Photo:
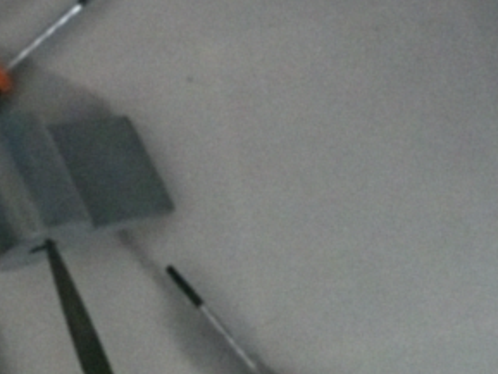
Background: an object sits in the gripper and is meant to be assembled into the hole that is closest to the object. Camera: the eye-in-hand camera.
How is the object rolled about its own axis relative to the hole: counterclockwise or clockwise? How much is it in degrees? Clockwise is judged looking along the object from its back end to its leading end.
Unclear from this view: probably between 15° clockwise and 18° counterclockwise. I'd look again from closer, or from another side.
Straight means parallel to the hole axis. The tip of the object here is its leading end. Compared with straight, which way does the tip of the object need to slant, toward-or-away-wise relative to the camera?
Toward the camera
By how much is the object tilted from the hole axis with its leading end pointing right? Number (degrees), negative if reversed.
4
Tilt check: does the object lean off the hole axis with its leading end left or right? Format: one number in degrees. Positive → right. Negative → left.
4
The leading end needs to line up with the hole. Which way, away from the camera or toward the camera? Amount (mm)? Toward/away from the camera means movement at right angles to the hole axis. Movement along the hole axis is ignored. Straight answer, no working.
15.2 mm away
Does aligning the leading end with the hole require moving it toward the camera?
no
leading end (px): (47,239)
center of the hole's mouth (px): (43,247)
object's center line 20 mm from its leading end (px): (73,307)
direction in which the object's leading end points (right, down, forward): [-0.32, -0.84, 0.43]
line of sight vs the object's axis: 66°
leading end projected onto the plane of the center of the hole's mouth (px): (44,231)
